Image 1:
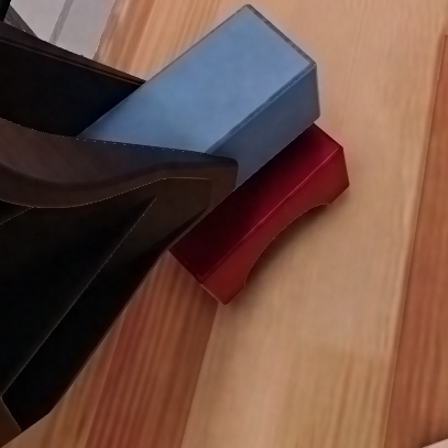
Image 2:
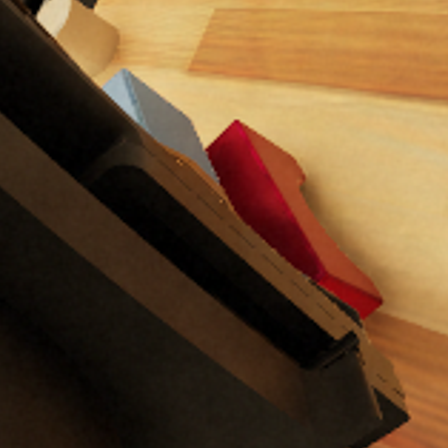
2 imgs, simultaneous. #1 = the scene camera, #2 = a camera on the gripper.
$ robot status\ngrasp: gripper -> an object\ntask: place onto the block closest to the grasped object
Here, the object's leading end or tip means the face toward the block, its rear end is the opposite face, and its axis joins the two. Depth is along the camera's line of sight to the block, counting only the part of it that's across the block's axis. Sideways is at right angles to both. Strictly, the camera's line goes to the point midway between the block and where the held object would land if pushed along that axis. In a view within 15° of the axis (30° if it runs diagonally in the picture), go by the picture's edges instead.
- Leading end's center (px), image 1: (216, 150)
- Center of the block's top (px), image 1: (242, 183)
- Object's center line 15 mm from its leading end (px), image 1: (204, 126)
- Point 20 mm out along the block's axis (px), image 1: (225, 153)
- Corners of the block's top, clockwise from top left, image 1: (138, 219), (280, 92), (345, 146), (199, 285)
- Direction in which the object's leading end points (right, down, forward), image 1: [0.07, 0.36, 0.93]
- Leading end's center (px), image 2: (184, 226)
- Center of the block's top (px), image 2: (236, 224)
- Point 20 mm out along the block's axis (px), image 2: (184, 197)
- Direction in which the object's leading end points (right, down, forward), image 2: [0.60, 0.49, 0.63]
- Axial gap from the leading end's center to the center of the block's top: 13 mm
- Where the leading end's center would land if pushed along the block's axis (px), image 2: (217, 241)
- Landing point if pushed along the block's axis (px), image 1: (227, 169)

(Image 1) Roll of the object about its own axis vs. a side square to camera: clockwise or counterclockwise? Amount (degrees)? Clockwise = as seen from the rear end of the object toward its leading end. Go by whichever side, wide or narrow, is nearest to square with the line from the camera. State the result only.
17° counterclockwise

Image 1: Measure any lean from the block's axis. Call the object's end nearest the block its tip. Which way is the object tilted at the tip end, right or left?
Left

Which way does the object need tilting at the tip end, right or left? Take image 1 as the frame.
Right

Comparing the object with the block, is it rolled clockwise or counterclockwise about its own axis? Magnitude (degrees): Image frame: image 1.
2° clockwise

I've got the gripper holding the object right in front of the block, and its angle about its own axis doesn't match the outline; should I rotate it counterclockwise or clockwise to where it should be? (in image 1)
Rotate it 2° counterclockwise.

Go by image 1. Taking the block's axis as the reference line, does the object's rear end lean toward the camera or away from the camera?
Toward

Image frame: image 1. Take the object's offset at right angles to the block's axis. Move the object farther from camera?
No

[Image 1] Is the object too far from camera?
Yes
